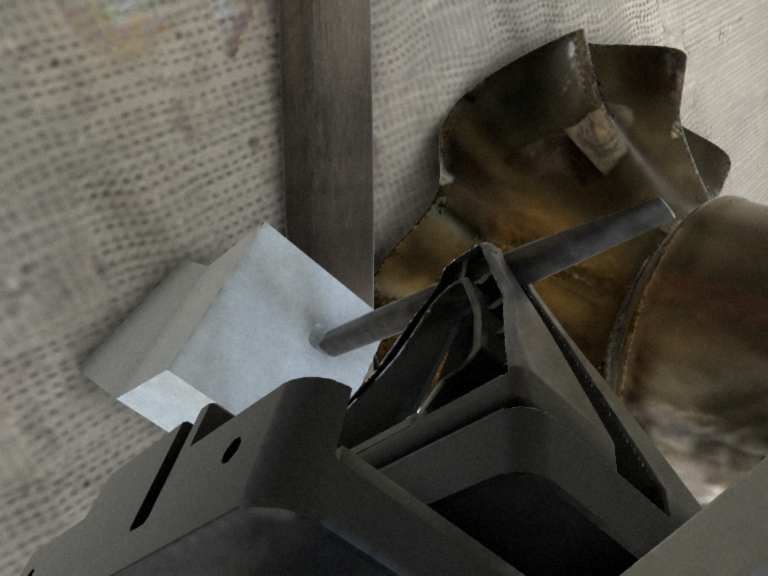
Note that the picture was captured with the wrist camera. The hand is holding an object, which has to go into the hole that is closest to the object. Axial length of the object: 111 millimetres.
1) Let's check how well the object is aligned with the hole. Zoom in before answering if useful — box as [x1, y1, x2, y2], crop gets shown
[290, 290, 410, 410]
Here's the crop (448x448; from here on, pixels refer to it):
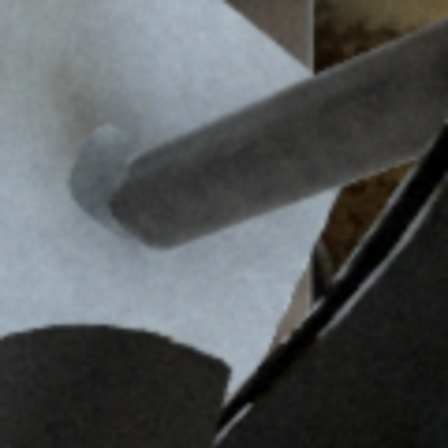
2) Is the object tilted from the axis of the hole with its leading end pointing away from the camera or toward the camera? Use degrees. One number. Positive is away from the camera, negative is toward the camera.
0
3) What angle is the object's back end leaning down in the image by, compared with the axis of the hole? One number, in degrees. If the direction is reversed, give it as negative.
1
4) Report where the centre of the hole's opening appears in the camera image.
(119, 182)
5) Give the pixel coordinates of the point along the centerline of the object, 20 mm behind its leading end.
(290, 146)
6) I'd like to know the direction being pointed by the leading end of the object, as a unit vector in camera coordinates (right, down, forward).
[-0.60, 0.28, 0.75]
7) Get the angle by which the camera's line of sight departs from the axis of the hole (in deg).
35
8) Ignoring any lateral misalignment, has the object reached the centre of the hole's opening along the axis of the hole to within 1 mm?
no
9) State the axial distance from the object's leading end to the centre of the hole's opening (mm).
3
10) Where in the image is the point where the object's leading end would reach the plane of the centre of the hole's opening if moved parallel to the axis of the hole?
(128, 212)
